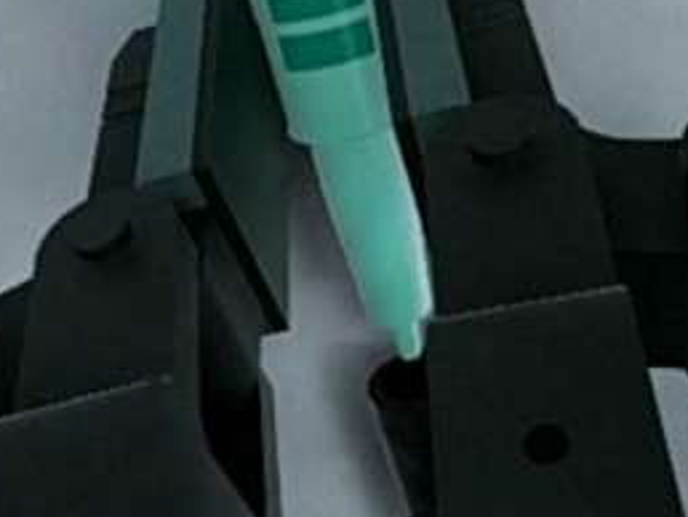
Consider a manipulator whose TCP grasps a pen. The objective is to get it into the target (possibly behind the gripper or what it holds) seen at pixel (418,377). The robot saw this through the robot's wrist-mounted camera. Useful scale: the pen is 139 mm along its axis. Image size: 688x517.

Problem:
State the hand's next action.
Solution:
Move the pen 2 mm farther from the camera. Then slide it straight in.
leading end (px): [411, 356]
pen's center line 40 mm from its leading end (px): [346, 93]
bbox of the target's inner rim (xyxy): [379, 354, 458, 401]
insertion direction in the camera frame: [0.22, 0.81, 0.54]
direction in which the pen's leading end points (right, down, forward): [0.21, 0.81, 0.55]

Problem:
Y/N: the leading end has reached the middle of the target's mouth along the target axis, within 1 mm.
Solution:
no
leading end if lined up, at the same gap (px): [411, 348]
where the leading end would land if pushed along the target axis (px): [418, 385]
